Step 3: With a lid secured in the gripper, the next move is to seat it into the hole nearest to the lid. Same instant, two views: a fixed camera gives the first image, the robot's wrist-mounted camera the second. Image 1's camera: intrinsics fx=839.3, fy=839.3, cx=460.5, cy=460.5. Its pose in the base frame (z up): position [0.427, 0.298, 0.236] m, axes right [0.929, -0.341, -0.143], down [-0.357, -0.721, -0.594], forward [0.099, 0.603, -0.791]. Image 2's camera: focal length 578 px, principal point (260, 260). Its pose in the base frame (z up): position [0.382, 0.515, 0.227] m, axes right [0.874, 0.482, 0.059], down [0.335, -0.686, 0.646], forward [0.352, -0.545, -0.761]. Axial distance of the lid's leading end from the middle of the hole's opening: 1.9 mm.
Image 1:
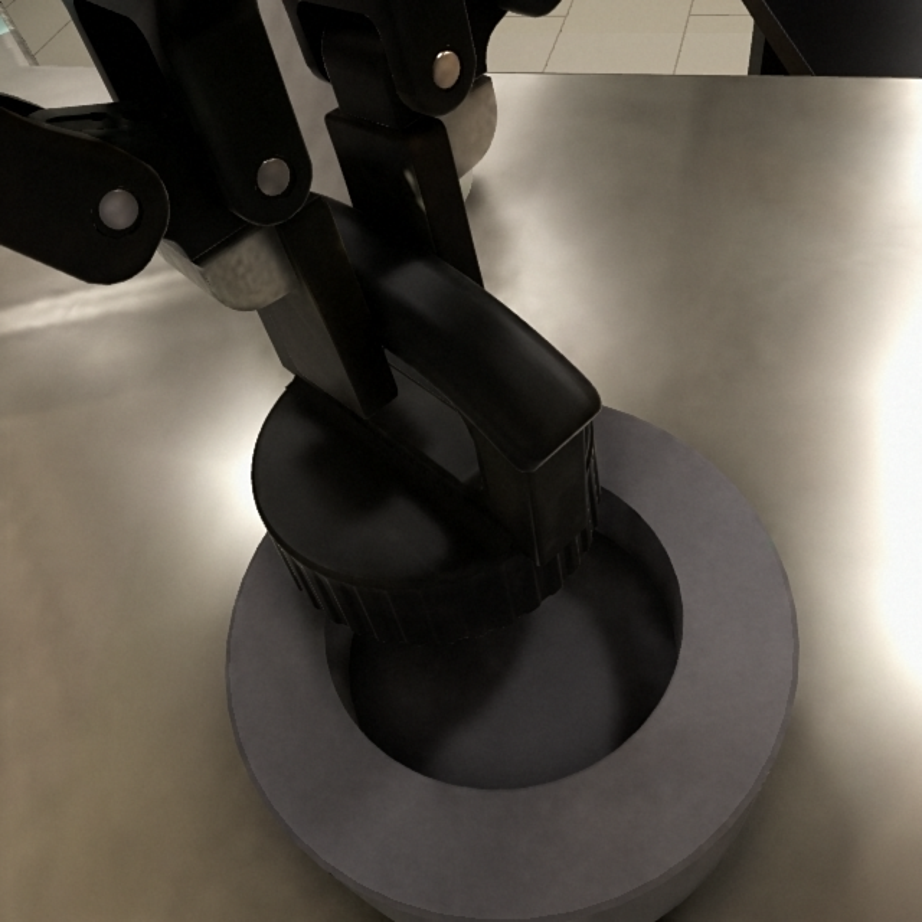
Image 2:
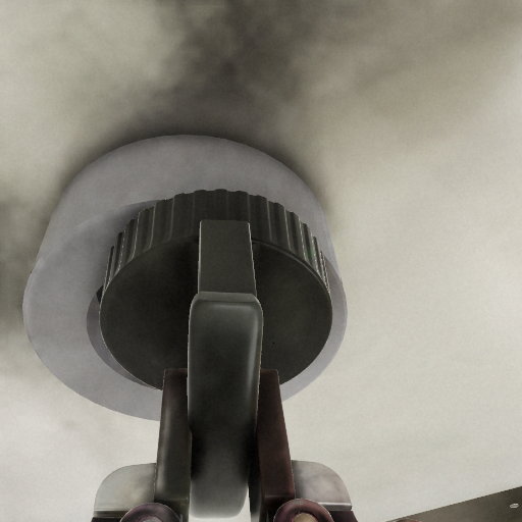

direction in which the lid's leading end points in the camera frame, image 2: [-0.07, -0.63, 0.77]
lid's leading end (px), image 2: (217, 279)
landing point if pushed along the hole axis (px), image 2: (217, 275)
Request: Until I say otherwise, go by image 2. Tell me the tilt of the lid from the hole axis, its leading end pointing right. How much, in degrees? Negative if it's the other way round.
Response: -1
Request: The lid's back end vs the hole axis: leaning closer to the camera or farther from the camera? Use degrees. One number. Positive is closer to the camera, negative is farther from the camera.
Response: +1
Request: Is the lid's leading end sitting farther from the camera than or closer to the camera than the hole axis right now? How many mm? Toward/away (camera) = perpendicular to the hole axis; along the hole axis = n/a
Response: 26.7 mm closer
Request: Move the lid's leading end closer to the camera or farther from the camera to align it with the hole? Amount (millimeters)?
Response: 26.7 mm farther
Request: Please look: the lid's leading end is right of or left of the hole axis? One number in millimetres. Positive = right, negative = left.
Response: +8.9
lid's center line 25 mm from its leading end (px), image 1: (415, 425)
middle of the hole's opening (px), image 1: (498, 606)
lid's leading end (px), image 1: (437, 500)
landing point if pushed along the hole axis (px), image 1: (439, 505)
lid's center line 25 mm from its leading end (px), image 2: (218, 336)
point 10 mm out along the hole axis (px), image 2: (188, 353)
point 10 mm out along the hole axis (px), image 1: (493, 582)
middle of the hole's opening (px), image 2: (189, 332)
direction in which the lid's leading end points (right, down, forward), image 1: [0.15, 0.61, 0.78]
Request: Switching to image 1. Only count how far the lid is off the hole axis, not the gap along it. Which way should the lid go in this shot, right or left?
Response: It should go right.
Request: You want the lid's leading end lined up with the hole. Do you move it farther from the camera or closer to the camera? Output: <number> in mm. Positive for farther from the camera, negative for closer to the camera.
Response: -27.4
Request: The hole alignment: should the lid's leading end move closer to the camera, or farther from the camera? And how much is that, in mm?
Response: 27.4 mm closer
